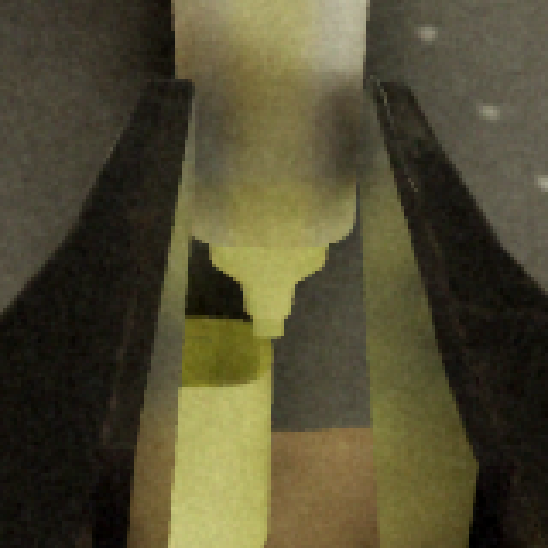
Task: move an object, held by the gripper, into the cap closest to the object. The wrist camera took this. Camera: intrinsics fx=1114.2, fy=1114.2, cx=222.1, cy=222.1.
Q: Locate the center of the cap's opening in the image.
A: (193, 350)
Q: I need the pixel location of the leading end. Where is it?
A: (267, 334)
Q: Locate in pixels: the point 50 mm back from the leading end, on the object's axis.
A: (269, 39)
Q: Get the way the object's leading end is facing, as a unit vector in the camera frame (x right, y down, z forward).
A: [0.02, 0.79, 0.61]
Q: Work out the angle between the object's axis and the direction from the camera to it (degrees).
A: 47 degrees
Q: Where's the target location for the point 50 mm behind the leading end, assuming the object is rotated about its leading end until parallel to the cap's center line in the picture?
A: (269, 35)
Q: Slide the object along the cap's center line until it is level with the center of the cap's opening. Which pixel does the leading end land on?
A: (267, 343)
